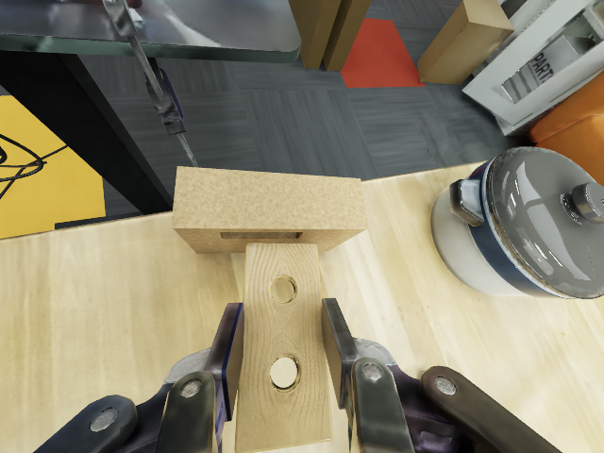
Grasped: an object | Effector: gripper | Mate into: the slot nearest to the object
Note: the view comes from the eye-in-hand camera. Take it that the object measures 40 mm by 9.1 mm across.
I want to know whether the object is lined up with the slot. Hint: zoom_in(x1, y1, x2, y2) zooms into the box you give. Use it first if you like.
zoom_in(110, 123, 440, 453)
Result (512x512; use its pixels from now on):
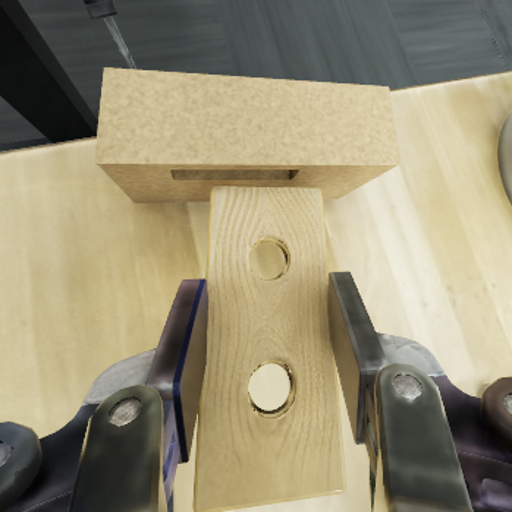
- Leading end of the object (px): x=266, y=189
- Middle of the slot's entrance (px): x=236, y=175
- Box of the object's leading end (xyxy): [211, 183, 321, 194]
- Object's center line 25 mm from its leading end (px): x=267, y=257
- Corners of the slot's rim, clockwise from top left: x=169, y=169, x=300, y=169, x=291, y=179, x=173, y=180
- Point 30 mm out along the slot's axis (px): x=238, y=258
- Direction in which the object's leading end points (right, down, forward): [-0.05, -0.90, 0.43]
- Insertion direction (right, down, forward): [-0.07, -0.95, 0.29]
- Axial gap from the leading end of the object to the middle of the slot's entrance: 5.5 mm
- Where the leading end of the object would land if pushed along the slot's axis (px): x=265, y=174
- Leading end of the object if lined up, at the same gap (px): x=236, y=189
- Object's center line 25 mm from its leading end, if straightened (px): x=269, y=258

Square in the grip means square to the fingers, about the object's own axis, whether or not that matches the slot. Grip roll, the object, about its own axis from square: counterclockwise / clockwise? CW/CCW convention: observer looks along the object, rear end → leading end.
Clockwise

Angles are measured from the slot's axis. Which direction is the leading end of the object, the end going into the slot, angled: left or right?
right

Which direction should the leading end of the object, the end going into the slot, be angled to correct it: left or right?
left

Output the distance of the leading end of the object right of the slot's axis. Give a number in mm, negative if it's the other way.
10.9

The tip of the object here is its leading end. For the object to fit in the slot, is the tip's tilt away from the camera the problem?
Yes

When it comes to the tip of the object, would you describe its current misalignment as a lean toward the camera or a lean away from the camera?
Away
